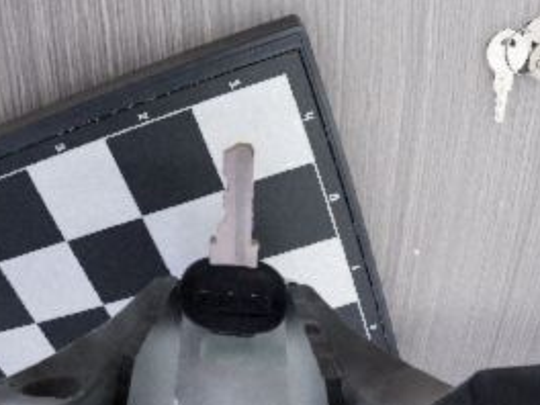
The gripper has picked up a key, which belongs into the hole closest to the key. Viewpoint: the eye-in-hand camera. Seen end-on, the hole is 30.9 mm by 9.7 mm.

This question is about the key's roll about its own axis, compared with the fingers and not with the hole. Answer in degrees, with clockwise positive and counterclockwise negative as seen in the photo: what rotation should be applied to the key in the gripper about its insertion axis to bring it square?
-5°
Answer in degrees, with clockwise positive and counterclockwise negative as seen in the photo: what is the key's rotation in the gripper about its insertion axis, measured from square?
+5°
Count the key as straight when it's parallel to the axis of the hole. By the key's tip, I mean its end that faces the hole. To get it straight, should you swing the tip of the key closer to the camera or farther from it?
farther
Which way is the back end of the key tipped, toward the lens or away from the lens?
Away from the lens
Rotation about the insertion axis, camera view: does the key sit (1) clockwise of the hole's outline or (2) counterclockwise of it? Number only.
1
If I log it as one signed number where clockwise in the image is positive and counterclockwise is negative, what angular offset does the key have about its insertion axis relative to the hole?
5°
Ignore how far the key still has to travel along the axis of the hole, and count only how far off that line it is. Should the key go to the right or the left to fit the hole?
It should go to the right.
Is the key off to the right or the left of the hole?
It's off to the left.
